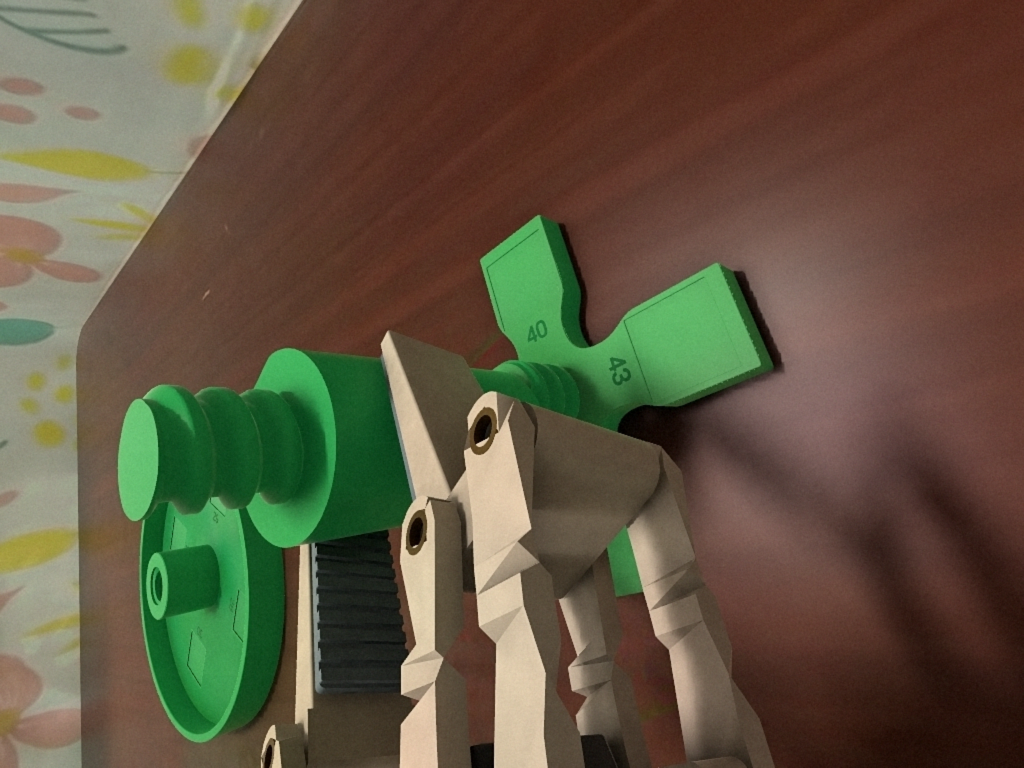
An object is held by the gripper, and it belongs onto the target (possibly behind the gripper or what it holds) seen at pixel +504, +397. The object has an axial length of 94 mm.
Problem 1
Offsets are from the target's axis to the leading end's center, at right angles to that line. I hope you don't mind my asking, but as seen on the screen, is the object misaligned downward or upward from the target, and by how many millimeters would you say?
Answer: Downward, 12.6 mm
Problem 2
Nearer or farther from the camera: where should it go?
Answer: nearer
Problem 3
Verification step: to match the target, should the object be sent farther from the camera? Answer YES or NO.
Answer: NO
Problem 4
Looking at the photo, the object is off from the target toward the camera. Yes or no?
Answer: No
